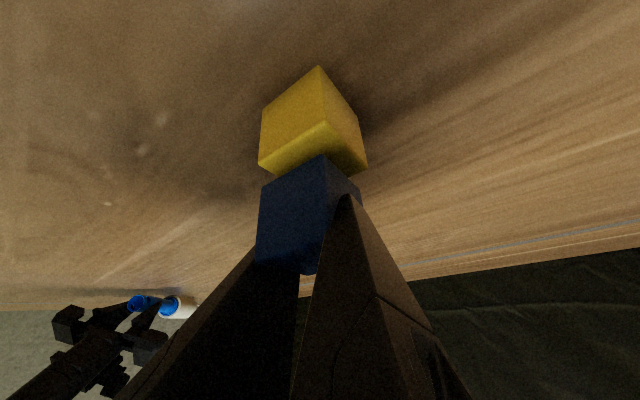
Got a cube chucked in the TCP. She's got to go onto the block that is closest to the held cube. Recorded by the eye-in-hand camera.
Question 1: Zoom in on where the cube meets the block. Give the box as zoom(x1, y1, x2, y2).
zoom(210, 100, 420, 310)
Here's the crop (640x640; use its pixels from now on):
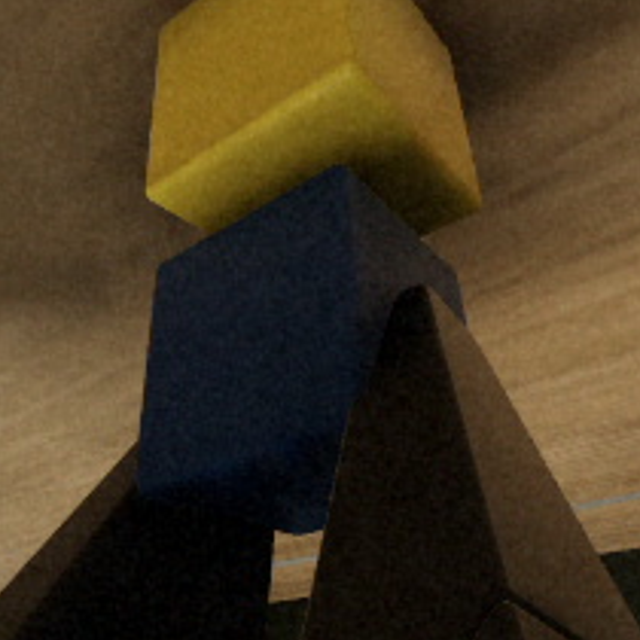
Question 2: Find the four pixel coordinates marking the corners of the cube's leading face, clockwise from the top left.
(152,264), (339,156), (458,270), (291,342)
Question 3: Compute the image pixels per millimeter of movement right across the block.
9.1
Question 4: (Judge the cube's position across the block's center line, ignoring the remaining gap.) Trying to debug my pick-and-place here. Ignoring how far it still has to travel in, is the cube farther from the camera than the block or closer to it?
Farther
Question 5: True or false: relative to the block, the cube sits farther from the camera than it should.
True
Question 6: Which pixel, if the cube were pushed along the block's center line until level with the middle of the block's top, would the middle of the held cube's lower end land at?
(308,235)
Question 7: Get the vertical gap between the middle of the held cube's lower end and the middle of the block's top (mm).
4.4 mm
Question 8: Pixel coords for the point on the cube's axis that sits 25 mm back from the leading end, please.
(322,484)
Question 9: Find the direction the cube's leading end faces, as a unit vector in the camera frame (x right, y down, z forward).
[-0.06, -0.84, 0.53]
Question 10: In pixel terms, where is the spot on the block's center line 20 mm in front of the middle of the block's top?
(333,374)
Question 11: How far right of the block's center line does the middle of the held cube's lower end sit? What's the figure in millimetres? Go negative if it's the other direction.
-1.6
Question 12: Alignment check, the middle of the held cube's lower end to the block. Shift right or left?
Right
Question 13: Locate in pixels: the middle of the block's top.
(321,206)
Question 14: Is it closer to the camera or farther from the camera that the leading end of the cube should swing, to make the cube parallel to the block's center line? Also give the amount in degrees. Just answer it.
Closer, 3°
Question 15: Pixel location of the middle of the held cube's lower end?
(310,267)
